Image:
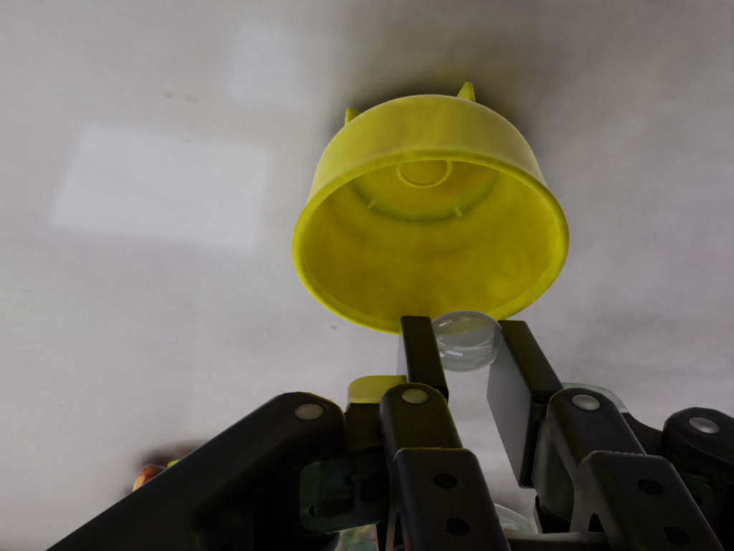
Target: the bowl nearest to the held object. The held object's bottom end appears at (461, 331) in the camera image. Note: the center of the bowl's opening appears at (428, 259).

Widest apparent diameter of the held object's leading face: 79 px
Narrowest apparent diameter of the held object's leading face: 49 px

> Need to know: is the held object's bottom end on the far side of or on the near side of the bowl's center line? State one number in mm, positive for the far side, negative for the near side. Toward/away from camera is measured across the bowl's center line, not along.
22

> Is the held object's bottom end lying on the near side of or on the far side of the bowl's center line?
Far side

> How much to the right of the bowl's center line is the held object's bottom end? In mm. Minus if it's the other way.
6

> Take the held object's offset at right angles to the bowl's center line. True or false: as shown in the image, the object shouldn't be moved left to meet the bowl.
False

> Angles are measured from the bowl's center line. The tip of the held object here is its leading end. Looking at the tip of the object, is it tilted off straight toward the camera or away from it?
Away

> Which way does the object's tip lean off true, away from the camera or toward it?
Away
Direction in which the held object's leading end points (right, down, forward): [0.01, -0.73, 0.68]
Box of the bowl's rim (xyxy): [300, 162, 560, 333]
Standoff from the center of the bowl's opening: 4 mm
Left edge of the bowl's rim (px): (302, 268)
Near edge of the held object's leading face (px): (460, 305)
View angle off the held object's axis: 52 degrees
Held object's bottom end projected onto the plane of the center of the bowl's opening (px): (460, 317)
